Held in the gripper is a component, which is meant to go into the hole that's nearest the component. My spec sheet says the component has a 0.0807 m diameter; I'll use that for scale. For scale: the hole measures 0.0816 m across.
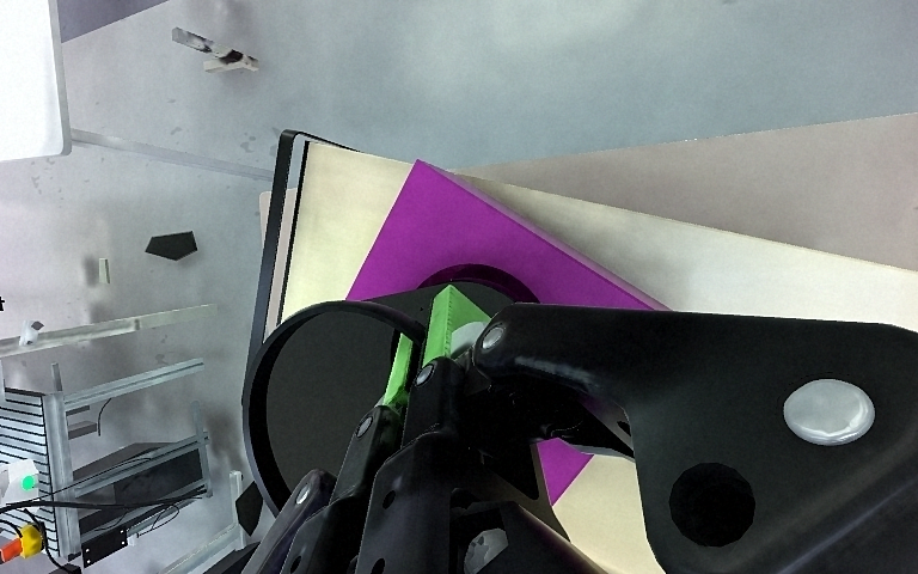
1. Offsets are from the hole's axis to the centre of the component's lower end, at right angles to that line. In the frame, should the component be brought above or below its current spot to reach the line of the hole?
Above
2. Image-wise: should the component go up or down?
Up
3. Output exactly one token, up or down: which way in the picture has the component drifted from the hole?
down
